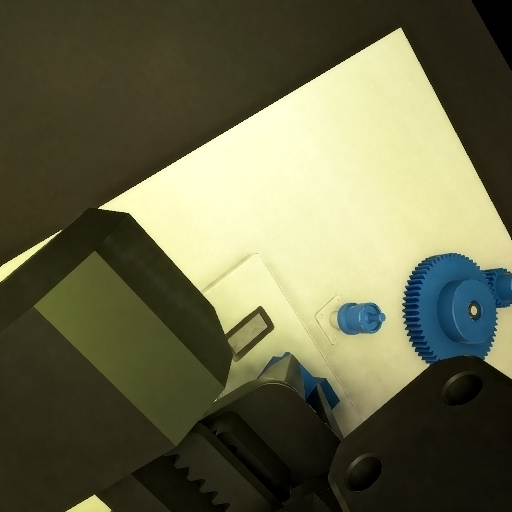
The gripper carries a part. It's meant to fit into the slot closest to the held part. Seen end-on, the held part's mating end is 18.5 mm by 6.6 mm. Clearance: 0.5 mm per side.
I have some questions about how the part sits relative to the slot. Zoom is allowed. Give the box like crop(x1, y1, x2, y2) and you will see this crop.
crop(150, 270, 370, 490)
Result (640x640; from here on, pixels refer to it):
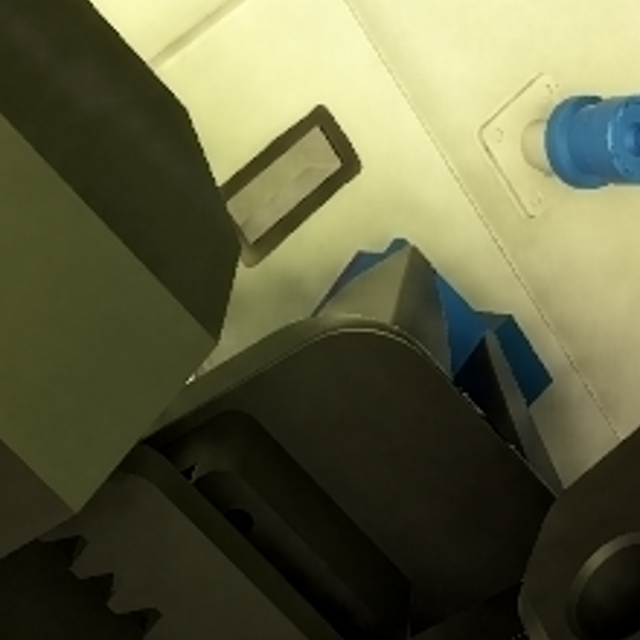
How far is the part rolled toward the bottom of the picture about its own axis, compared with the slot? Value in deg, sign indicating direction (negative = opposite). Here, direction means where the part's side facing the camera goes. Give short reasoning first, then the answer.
Across its leading end, its midline runs from (295, 374) to (373, 266)
Matched to the slot, that would run from (287, 364) to (381, 276)
So it's rolled about 12° toward the bottom of the picture
So: 12
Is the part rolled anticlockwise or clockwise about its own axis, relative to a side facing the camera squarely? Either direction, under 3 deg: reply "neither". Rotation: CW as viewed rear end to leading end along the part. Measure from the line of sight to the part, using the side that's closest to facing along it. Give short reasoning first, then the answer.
Across its leading end, its midline runs from (295, 374) to (373, 266)
Square to the camera, that would run from (326, 390) to (343, 250)
So it's rolled about 33° clockwise
So: Clockwise
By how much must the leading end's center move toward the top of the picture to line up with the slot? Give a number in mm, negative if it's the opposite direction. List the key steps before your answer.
Leading end at (335, 319), slot at (286, 183)
Gap along the axis ≈ 13.0 mm
Pushed straight in, it lands at (288, 313)
Its miss has a component of 129.5 px toward the bottom of the picture
Scale that way ≈ 7.13 px/mm
Offset = 129.5 / 7.13 = 18.2 mm
So: 18.2
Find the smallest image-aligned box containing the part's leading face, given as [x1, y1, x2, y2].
[279, 250, 388, 390]
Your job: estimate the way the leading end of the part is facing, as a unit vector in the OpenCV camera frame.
[-0.50, 0.12, 0.86]
